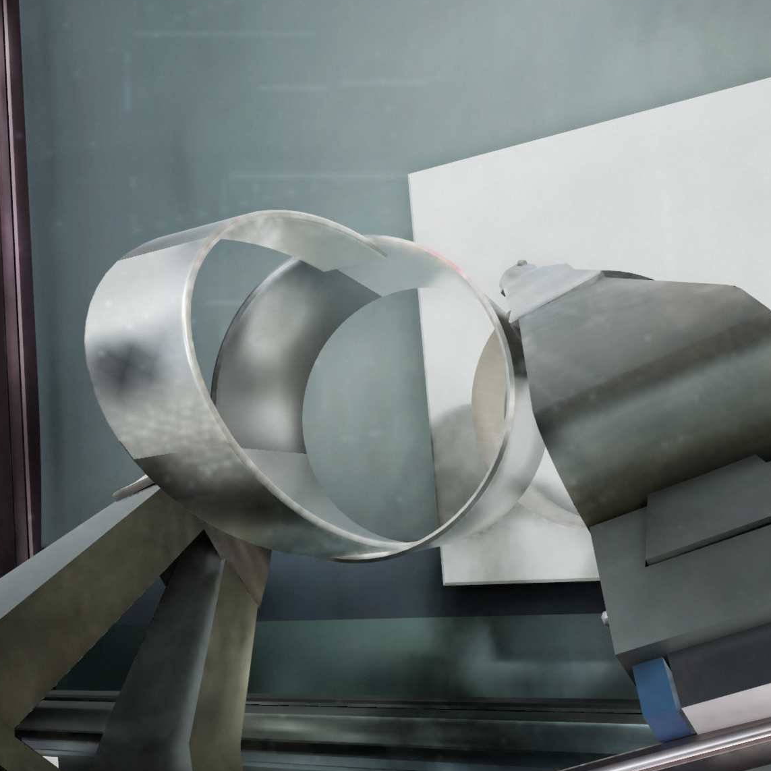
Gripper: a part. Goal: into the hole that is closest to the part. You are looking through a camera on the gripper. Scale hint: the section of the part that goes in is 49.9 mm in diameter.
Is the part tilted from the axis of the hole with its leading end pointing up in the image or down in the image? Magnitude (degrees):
down, 3°
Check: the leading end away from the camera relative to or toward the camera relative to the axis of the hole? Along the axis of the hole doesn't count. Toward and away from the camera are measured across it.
away
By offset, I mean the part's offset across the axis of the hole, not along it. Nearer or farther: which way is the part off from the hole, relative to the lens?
Farther
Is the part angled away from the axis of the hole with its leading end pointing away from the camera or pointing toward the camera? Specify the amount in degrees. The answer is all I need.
away, 5°
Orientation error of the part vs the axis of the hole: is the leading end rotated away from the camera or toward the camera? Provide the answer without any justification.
away
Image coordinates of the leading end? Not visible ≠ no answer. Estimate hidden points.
(417, 414)
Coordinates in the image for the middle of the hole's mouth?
(593, 399)
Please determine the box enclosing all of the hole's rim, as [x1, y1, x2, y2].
[472, 270, 732, 530]
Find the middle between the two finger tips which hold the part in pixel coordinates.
(386, 368)
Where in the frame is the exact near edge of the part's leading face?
(546, 441)
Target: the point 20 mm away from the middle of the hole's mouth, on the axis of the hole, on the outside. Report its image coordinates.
(569, 392)
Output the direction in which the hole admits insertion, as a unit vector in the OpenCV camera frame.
[0.43, 0.05, 0.90]
